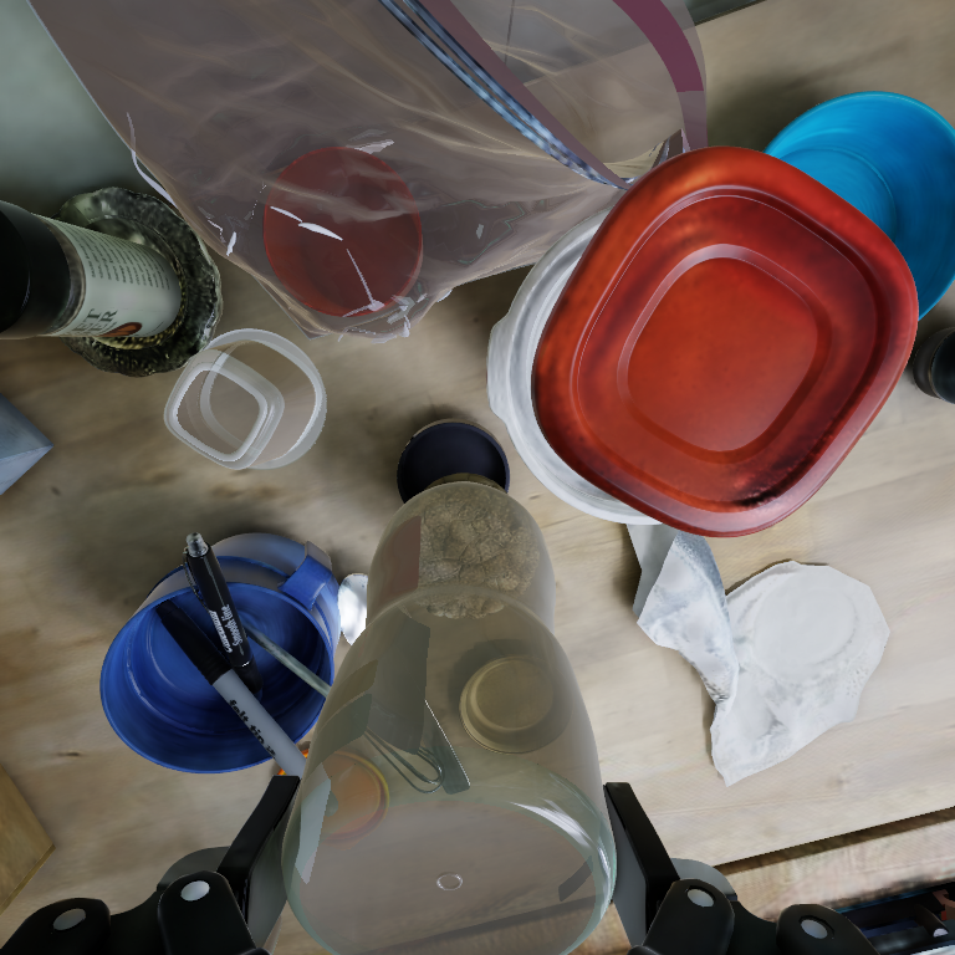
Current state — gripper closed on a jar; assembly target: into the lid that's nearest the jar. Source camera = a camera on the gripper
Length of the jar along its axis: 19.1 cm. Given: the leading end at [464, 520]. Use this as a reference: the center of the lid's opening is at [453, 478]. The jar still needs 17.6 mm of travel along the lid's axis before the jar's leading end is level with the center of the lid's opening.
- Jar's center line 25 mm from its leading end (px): [463, 543]
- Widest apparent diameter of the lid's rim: 105 px
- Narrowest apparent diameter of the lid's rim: 101 px
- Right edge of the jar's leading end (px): [516, 523]
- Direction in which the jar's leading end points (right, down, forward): [0.00, -0.39, 0.92]
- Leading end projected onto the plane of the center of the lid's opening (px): [465, 510]
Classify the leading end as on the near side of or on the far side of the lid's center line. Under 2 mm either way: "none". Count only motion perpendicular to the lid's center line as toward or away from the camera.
Far side
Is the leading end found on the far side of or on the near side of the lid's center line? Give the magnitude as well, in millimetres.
19 mm to the far side
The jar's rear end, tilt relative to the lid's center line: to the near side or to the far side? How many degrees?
9° to the far side
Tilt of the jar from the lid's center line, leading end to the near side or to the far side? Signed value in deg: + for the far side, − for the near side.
-9
